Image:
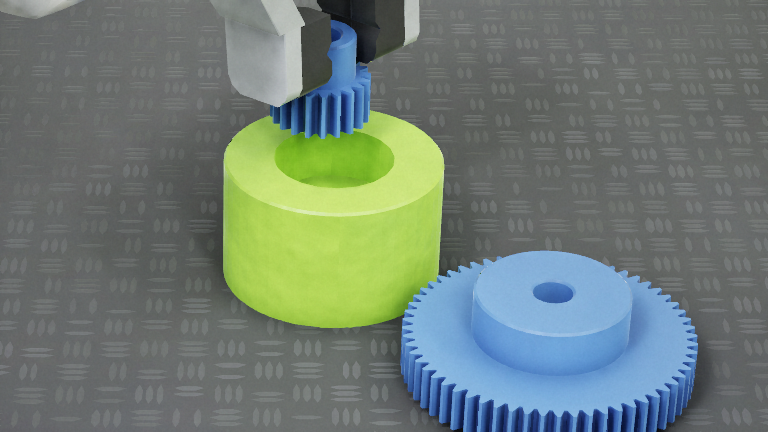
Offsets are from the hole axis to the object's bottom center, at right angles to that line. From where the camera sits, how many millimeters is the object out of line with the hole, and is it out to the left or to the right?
3.5 mm, to the left

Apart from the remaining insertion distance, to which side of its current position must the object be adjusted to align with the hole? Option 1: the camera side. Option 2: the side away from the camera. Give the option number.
1

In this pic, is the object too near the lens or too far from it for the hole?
Too far

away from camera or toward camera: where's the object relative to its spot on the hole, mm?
away from camera, 7.8 mm
